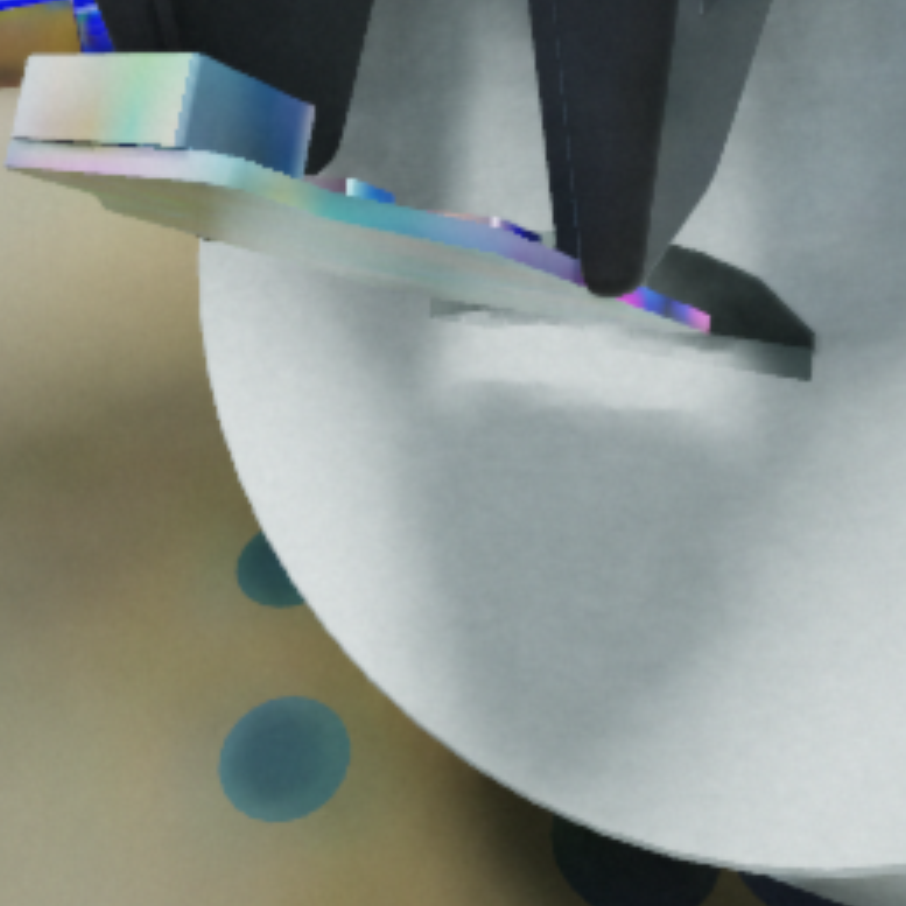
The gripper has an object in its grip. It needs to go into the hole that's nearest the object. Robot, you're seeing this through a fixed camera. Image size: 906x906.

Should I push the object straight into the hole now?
Not yet. Swing the object's tail end 11.1 degrees toward the bottom of the picture and 3.8 degrees to the far side, pivoting on its leading end. Then guide it straight in.
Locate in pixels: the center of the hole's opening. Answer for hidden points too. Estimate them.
(602, 290)
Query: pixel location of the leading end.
(549, 300)
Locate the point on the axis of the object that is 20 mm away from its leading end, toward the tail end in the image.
(383, 244)
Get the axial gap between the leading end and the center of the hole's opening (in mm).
7.2
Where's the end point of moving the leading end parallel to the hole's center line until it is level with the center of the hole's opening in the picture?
(597, 293)
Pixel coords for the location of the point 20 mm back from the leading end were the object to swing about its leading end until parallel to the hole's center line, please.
(369, 326)
